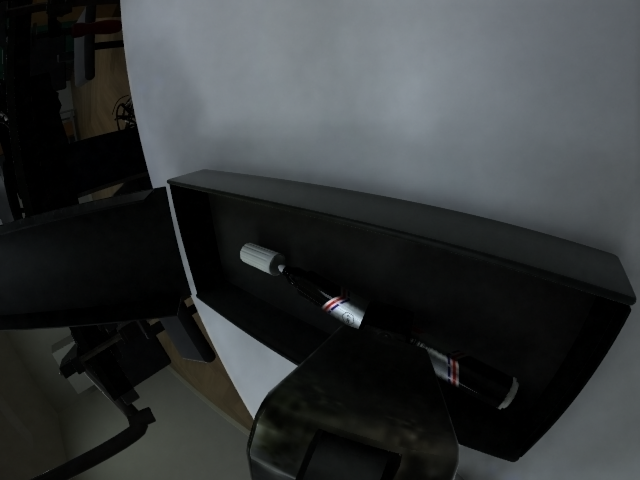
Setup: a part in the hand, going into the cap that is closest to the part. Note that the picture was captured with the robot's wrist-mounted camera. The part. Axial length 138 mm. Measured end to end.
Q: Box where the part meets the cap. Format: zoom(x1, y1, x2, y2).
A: zoom(250, 220, 350, 320)
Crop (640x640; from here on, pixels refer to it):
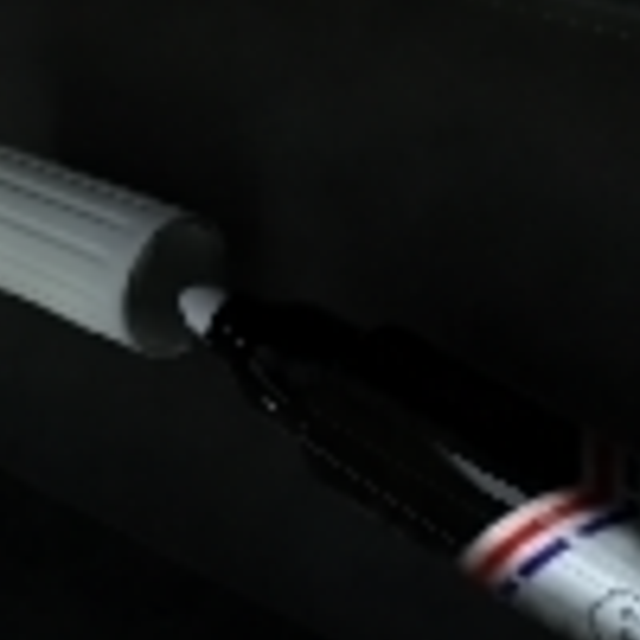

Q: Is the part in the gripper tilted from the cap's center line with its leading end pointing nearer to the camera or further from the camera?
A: nearer

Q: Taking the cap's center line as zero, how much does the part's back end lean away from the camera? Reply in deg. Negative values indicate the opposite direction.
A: 4

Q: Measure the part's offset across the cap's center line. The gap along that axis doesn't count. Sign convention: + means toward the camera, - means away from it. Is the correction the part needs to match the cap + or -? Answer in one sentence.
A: The correction is -.

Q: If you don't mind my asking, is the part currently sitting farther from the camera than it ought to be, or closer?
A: closer

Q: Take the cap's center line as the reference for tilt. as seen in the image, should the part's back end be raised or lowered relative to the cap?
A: it should be raised.

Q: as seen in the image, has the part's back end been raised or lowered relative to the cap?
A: it's been lowered.

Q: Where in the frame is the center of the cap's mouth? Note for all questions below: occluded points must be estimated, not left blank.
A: (179, 287)

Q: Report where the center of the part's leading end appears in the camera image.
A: (184, 294)

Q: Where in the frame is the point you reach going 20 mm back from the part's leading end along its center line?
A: (350, 396)

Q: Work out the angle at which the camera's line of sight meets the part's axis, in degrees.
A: 55°

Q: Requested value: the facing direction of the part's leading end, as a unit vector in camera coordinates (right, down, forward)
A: [-0.77, -0.38, 0.51]

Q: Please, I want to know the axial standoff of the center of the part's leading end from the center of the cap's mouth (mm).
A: 2.3 mm

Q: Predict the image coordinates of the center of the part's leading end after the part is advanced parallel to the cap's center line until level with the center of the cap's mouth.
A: (166, 287)

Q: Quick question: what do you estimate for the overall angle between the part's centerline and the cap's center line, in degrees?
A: 9°
